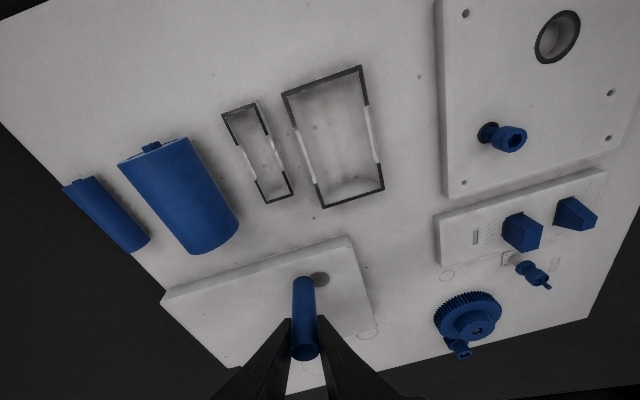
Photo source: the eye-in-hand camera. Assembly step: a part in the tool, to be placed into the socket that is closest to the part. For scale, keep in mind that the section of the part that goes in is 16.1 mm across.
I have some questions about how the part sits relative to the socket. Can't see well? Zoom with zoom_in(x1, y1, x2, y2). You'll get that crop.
zoom_in(250, 230, 400, 380)
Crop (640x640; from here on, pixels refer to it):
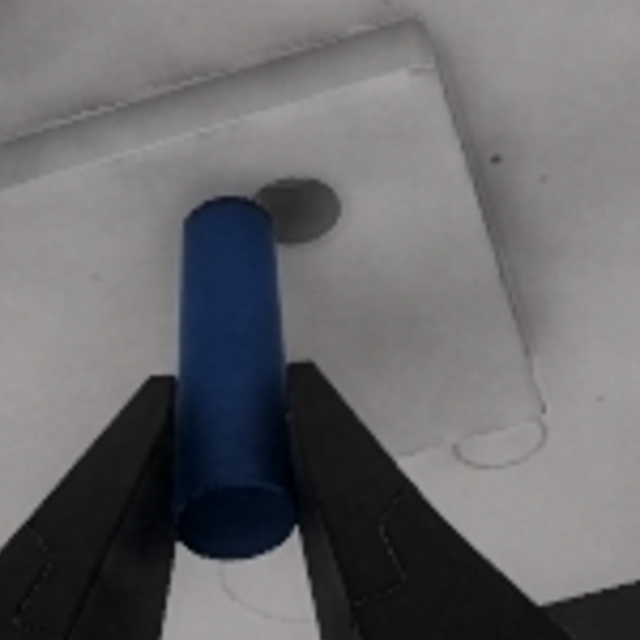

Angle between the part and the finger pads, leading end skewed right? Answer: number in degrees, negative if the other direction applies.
-1

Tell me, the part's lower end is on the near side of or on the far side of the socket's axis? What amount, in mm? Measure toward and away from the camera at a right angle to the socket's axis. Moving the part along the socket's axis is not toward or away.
Near side, 0.6 mm

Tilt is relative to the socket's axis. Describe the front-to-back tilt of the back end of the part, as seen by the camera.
Leaning toward the camera

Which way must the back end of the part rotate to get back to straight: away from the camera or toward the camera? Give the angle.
Away from the camera, 4°

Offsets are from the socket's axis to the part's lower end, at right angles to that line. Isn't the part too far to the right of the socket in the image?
No

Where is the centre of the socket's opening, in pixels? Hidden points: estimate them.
(293, 212)

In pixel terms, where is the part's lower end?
(228, 229)

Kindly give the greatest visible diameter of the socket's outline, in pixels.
95 px

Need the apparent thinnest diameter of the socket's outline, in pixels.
67 px

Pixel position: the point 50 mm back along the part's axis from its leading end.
(236, 525)

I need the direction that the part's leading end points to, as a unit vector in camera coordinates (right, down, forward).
[-0.09, -0.41, 0.91]

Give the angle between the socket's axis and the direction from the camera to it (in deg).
48°

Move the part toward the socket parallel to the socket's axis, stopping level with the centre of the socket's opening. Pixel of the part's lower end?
(227, 216)
